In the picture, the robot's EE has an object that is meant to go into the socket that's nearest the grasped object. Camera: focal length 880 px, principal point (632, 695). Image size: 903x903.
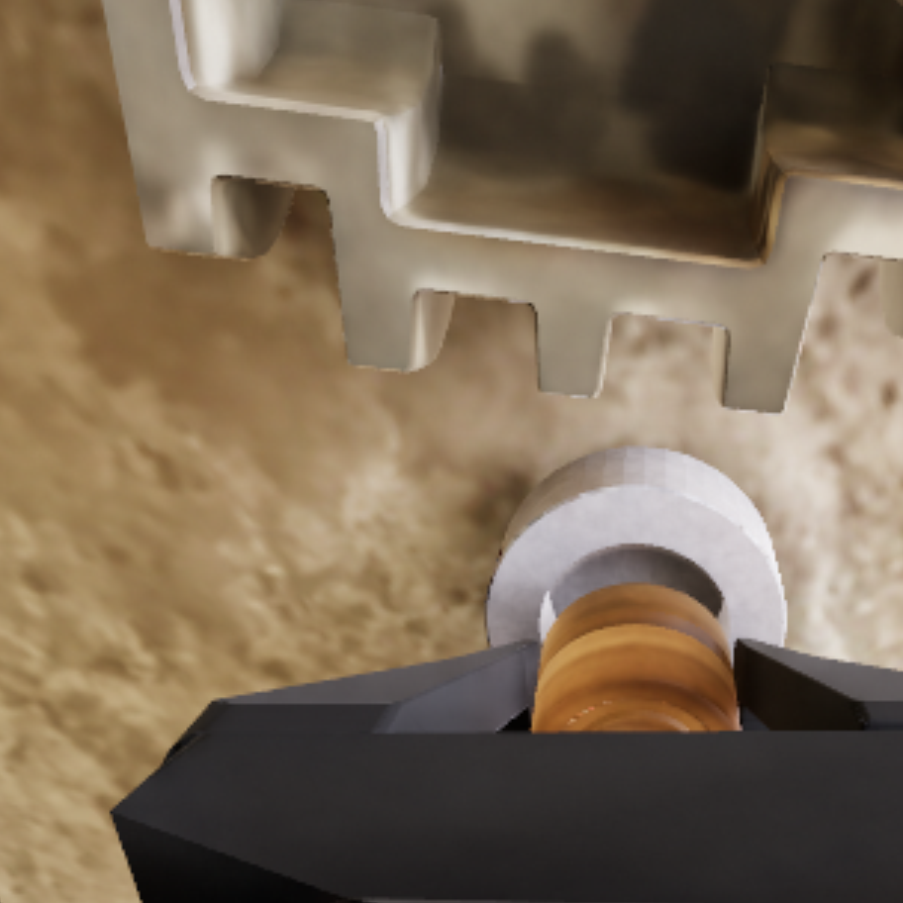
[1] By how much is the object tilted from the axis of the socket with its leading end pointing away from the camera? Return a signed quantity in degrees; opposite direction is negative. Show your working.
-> If it were straight, the object would be seen about 32° from end-on
It's seen about 38° from end-on
Its rear end leans 38 - 32 = 6° away from the camera, so its leading end points towards the camera
Answer: -6
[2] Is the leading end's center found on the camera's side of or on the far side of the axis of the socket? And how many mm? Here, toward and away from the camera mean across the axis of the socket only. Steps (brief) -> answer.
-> Leading end at (636, 657), socket at (634, 631)
Gap along the axis ≈ 5.9 mm
Pushed straight in, it lands at (636, 640)
Its miss has a component of 9.2 px away from the camera
Scale that way ≈ 4.71 px/mm
Offset = 9.2 / 4.71 = 2.0 mm
Answer: Far side, 2.0 mm
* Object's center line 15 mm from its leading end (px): (635, 713)
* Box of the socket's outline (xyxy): [539, 543, 729, 708]
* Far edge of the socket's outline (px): (632, 708)
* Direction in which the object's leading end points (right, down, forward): [0.00, -0.66, 0.76]
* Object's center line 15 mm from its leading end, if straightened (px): (634, 705)
